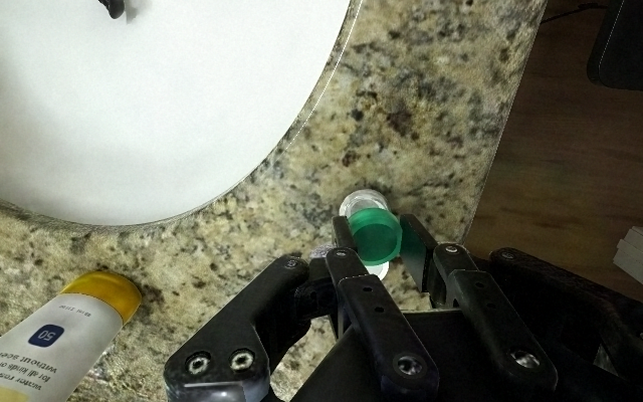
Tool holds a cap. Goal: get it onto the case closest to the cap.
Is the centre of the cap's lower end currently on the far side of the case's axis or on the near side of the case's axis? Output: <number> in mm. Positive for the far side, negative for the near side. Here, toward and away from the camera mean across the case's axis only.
-5.2
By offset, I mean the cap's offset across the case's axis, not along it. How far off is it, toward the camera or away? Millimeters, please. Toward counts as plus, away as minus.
+5.2 mm
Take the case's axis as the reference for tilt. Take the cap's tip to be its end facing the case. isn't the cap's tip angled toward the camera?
yes
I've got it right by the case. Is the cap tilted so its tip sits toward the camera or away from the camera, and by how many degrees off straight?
Tip toward the camera, 8°
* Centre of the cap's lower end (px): (370, 232)
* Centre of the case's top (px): (366, 217)
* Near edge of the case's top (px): (361, 197)
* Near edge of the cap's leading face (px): (365, 208)
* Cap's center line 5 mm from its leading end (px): (372, 238)
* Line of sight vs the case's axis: 26°
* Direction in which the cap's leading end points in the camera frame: [-0.06, -0.50, 0.86]
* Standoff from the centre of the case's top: 28.3 mm
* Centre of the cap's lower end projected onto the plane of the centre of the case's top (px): (365, 210)
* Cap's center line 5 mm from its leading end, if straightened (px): (371, 237)
